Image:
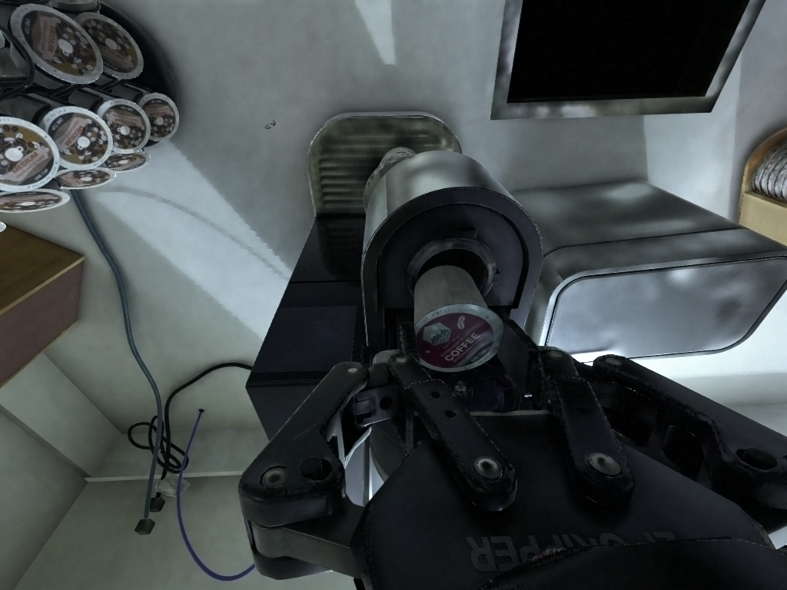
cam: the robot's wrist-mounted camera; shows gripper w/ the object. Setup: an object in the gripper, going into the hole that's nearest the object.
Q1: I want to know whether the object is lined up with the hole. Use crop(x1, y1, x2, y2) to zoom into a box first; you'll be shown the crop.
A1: crop(360, 210, 520, 370)
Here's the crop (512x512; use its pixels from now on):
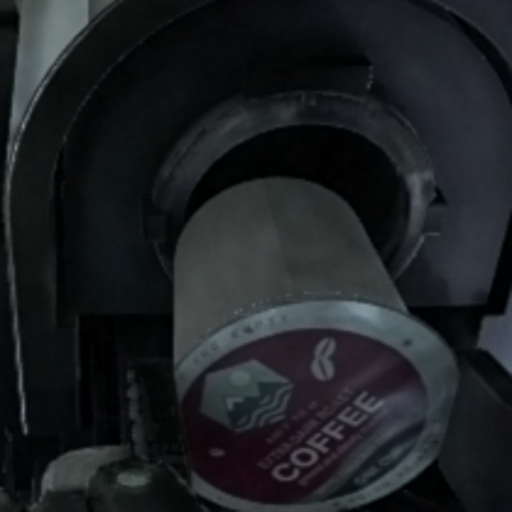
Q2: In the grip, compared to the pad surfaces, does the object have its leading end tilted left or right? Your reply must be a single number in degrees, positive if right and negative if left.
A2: 0
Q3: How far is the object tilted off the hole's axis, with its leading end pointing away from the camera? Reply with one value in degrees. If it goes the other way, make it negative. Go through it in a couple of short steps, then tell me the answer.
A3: Leading end at (268, 255)
30 mm back along its center line: (293, 357)
If it were straight, that would be at (295, 355)
The difference has a component of 1.9 px away from the camera
At about 4.28 px/mm, that's 1.9 / 4.28 = 0.4 mm
Its tail end leans asin(0.4 / 30) = 1° that way, so its leading end points towards the camera
=> -1
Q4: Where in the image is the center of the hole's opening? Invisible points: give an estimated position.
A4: (295, 225)
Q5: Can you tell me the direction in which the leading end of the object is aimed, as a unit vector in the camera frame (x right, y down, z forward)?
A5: [-0.02, -0.61, 0.79]
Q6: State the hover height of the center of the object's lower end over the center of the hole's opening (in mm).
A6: 7.6 mm
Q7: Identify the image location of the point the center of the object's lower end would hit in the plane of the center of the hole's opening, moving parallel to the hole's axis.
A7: (262, 234)
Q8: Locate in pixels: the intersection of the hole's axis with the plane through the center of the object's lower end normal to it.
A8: (302, 247)
